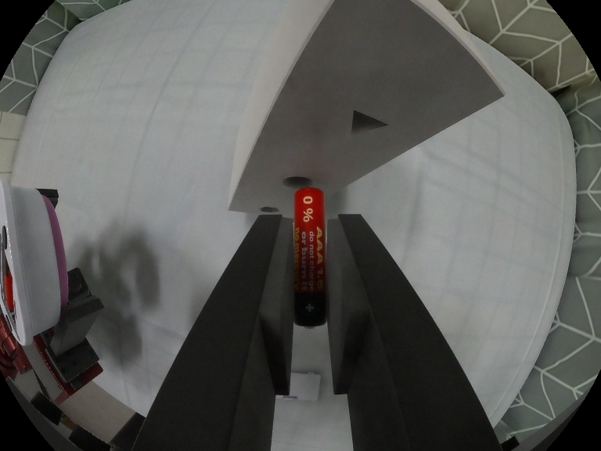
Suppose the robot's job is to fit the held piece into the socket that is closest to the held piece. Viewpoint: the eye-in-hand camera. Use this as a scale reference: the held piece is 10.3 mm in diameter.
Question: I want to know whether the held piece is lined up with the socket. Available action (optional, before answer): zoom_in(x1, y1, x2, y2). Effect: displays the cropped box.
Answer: zoom_in(200, 150, 370, 320)
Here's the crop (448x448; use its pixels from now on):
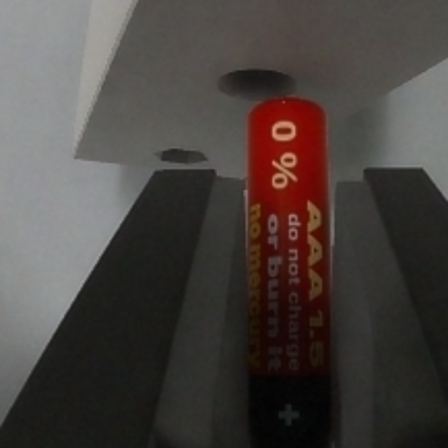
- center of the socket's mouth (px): [257, 85]
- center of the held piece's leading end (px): [287, 110]
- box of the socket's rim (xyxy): [216, 69, 298, 100]
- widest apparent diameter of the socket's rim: 82 px
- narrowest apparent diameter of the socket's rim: 32 px
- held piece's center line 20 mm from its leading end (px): [288, 262]
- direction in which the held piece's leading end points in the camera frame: [0.00, -0.96, 0.28]
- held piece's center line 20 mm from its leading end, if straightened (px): [285, 264]
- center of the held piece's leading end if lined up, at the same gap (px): [256, 109]
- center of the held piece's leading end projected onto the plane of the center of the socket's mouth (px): [287, 86]
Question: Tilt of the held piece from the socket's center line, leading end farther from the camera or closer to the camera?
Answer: farther
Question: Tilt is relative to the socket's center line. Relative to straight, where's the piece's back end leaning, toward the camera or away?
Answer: It's leaning toward the camera.
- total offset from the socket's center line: 4 mm
